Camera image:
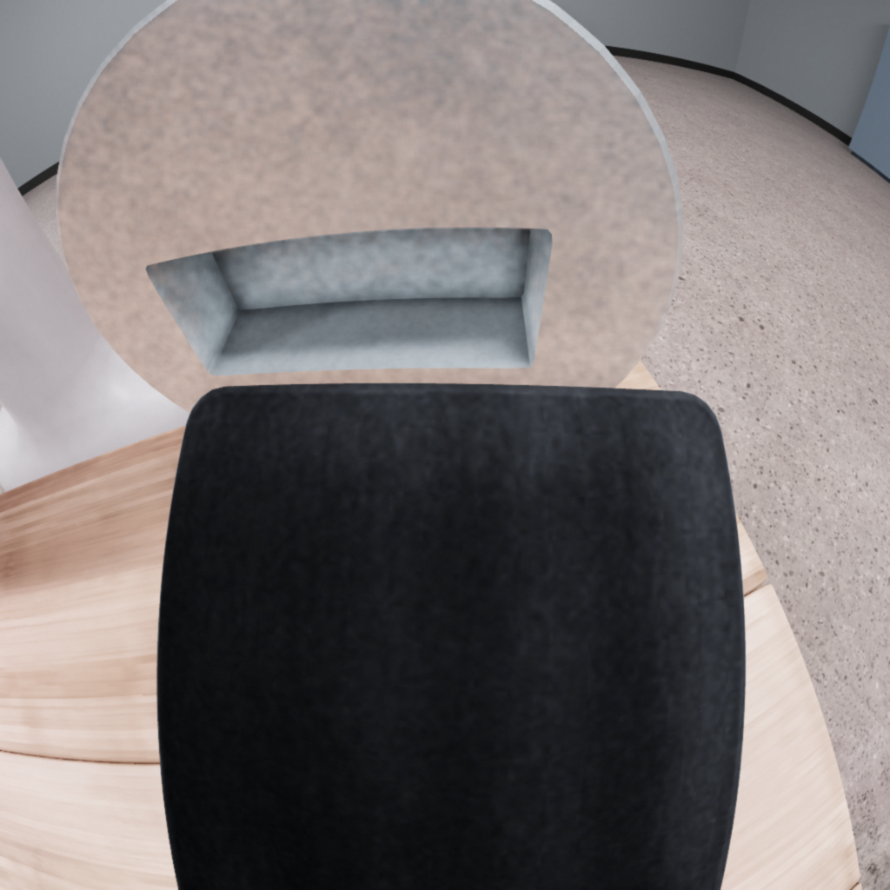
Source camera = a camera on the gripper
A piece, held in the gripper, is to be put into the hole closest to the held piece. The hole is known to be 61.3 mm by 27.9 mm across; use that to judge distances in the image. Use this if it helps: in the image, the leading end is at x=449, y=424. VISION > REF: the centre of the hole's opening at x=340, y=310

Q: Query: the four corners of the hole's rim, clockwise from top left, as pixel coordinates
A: x=142, y=266, x=554, y=229, x=532, y=368, x=210, y=376

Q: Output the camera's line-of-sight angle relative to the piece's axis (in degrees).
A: 66.5°

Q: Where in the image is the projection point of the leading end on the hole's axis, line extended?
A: x=315, y=412

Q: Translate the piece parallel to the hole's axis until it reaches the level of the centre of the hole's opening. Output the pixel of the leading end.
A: x=452, y=321

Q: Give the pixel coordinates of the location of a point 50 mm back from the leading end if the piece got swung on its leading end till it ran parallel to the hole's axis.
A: x=436, y=852

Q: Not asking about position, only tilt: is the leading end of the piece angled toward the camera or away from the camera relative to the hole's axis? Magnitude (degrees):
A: toward, 9.8°

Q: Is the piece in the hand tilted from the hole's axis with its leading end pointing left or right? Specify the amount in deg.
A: left, 2.8°

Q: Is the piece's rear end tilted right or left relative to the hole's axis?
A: right

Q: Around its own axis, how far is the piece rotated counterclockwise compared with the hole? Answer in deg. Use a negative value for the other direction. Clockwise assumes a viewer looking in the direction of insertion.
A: -1.0

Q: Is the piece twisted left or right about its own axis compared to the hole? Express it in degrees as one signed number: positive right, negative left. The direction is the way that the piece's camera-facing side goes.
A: 1.0

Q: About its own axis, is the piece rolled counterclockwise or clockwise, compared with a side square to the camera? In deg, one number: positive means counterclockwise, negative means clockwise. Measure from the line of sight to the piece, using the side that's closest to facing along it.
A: 1.2

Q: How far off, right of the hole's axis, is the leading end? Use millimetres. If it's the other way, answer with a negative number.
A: 17

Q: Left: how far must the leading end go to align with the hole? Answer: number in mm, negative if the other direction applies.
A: 17
